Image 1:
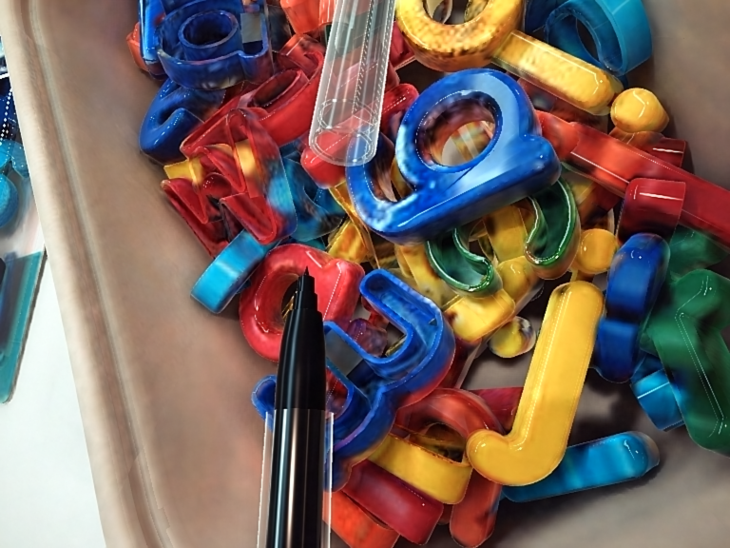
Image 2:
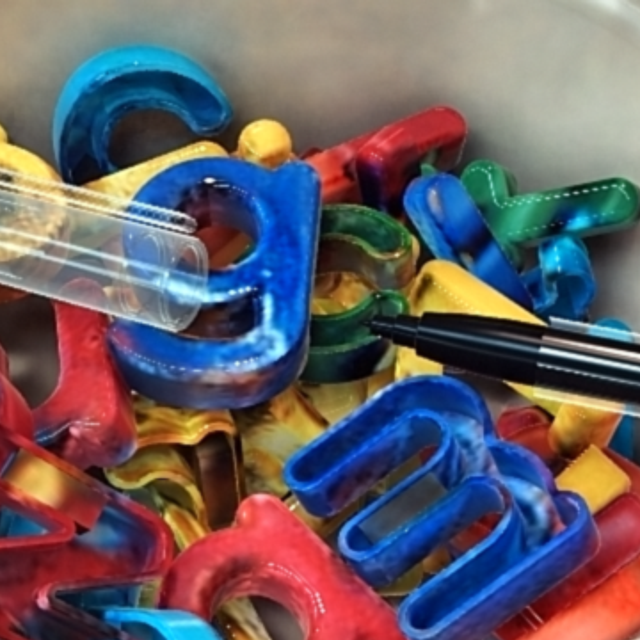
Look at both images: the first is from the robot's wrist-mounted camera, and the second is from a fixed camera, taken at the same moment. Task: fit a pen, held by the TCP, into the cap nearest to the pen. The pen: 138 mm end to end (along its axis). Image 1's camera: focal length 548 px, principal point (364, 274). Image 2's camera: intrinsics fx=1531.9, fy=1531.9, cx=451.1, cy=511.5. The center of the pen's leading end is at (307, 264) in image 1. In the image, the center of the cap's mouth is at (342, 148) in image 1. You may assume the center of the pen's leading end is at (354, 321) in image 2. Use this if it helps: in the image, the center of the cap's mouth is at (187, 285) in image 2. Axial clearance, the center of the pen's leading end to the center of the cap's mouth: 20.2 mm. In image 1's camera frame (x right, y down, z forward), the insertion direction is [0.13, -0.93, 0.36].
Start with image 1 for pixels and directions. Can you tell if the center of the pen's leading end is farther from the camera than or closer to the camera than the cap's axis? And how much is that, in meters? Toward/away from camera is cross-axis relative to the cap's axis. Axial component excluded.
closer, 0.0015 m
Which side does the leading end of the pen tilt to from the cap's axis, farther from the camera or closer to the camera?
farther
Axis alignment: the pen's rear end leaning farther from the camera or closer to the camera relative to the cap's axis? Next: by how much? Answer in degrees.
closer, 1.7 degrees
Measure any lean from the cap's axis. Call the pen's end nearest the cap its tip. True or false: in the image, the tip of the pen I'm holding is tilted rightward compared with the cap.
False
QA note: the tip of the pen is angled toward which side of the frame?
Left
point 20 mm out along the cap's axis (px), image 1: (321, 269)
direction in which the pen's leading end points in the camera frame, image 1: [0.00, -0.93, 0.37]
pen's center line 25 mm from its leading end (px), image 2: (593, 366)
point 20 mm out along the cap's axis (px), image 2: (358, 330)
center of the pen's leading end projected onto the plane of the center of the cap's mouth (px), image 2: (179, 275)
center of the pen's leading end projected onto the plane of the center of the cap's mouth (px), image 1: (329, 139)
